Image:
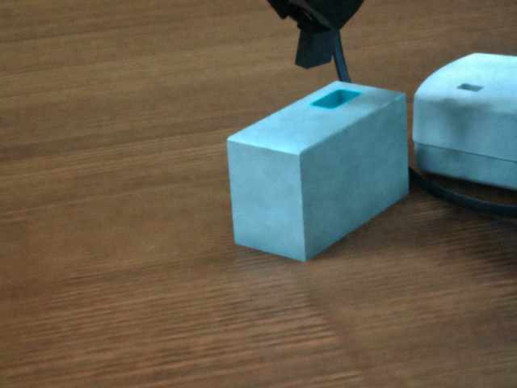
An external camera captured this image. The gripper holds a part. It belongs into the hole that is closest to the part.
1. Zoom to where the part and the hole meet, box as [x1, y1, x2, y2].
[260, 0, 430, 170]
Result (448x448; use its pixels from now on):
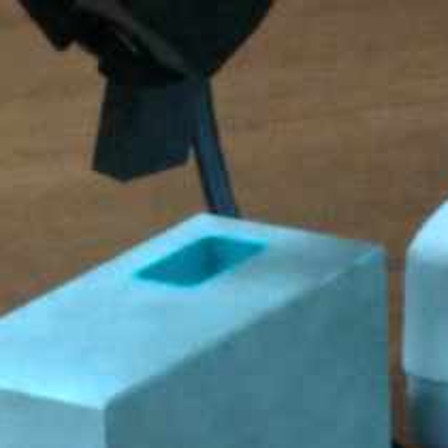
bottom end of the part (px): (139, 166)
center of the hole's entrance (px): (200, 261)
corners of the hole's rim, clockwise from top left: (129, 276), (207, 235), (269, 245), (192, 288)
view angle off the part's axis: 71 degrees
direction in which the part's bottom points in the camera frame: [-0.15, 0.90, 0.41]
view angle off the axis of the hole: 71 degrees
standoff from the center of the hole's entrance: 11.5 mm
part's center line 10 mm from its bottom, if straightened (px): (134, 76)
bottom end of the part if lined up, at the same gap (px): (195, 159)
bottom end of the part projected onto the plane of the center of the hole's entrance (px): (145, 268)

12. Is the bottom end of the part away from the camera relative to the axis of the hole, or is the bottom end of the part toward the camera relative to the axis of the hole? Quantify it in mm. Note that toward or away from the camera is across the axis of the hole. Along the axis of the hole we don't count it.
toward, 1.3 mm

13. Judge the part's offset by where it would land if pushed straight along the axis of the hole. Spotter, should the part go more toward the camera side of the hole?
No

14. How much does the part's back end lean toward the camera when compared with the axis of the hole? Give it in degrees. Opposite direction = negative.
1

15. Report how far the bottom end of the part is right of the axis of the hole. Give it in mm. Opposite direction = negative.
-6.0

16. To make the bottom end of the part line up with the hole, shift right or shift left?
right

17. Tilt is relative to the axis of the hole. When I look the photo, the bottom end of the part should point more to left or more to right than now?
right

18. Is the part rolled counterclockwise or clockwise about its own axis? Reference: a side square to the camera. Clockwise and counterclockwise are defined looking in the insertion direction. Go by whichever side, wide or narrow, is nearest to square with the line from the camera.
clockwise

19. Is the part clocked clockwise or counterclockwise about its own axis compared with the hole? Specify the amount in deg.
clockwise, 2 degrees
